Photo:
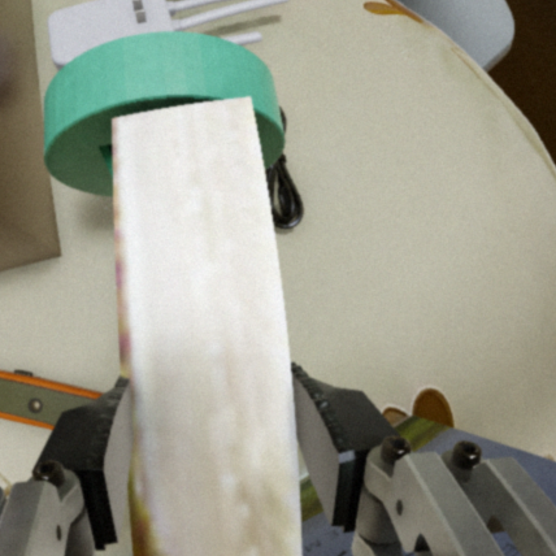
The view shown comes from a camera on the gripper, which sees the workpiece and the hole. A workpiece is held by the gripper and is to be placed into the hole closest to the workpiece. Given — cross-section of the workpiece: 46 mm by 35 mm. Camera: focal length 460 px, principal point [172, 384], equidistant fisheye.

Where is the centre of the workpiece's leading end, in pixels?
[188, 135]

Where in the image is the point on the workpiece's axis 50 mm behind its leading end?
[201, 261]

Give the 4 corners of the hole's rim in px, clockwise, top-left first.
[98, 146], [227, 133], [221, 171], [114, 181]

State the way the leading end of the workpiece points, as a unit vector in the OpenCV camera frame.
[-0.07, -0.99, 0.10]

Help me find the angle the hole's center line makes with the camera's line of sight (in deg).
65°

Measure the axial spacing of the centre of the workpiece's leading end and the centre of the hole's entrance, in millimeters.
6.5 mm

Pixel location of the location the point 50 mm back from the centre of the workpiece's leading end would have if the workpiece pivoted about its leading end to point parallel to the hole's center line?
[202, 267]

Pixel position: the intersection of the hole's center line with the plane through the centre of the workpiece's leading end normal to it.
[166, 172]

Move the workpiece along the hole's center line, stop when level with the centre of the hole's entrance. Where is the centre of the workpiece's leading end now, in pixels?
[186, 120]

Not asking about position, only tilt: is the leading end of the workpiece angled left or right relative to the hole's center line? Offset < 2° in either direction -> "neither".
neither

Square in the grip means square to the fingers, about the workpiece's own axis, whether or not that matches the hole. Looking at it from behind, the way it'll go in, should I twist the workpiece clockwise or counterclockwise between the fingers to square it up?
clockwise

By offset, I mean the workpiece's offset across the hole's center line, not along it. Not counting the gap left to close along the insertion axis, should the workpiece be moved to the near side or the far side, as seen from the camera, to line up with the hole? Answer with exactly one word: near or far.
far

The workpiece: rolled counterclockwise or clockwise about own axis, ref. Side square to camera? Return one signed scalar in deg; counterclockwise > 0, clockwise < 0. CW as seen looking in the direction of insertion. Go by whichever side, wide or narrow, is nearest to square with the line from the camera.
6

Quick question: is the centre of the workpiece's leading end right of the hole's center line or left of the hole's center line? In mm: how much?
right, 9.9 mm

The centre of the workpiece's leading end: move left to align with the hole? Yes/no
yes

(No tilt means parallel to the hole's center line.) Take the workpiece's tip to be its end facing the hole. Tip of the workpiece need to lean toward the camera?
Yes

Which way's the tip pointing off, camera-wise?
Away from the camera.

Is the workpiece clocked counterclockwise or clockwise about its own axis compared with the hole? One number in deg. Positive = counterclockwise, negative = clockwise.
8

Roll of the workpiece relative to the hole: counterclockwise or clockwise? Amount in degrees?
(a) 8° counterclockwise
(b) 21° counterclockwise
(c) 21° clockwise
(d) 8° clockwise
a

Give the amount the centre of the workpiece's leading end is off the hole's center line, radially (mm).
34.8 mm
